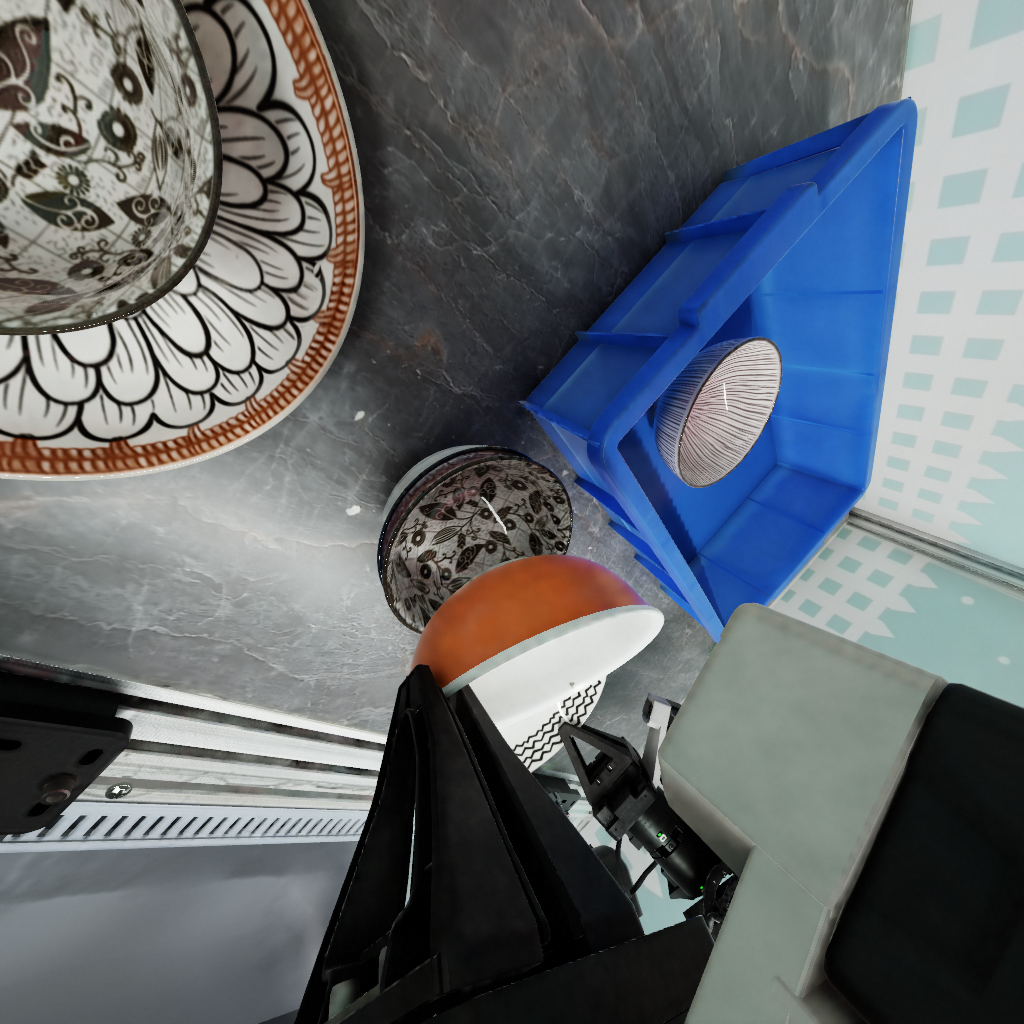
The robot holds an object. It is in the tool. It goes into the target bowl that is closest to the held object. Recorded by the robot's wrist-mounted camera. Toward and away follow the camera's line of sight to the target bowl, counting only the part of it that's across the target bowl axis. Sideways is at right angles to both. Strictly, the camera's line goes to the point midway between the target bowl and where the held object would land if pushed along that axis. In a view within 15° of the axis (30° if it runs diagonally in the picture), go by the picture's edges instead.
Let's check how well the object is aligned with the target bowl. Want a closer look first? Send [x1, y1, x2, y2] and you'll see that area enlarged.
[320, 360, 730, 770]
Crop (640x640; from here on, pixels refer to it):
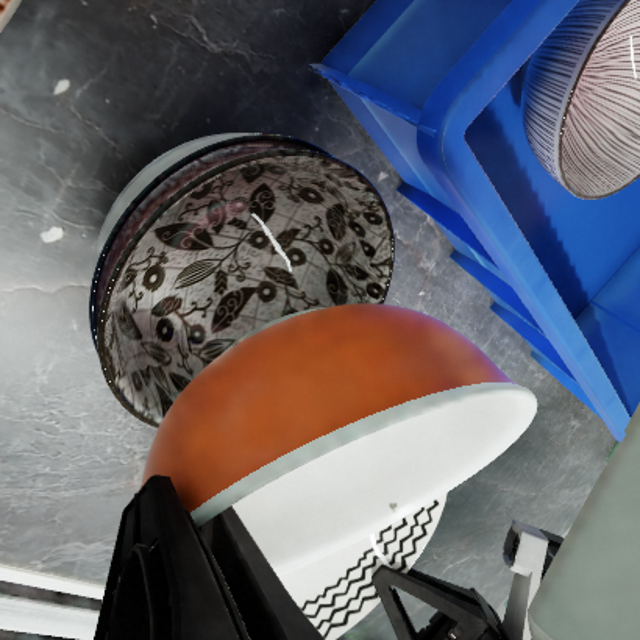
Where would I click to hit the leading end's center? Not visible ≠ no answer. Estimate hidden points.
(285, 355)
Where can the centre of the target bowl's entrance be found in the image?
(265, 305)
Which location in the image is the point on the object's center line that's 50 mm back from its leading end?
(351, 507)
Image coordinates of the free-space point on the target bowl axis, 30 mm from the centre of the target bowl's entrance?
(308, 354)
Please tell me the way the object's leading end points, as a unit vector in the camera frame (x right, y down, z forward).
[-0.38, -0.73, 0.57]
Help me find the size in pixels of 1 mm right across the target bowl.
2.8
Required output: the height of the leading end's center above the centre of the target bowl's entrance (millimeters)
26.0 mm
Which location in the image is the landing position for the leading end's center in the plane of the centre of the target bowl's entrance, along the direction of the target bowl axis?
(250, 313)
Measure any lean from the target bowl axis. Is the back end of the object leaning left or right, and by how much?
Left, 15.2°
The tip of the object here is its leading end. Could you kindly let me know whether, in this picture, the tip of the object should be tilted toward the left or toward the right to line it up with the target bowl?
The tip should be tilted toward the left.
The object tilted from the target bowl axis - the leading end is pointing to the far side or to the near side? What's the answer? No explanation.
near side
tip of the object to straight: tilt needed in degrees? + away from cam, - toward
+14.9°
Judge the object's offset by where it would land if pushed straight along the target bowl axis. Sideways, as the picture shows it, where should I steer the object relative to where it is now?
Further right
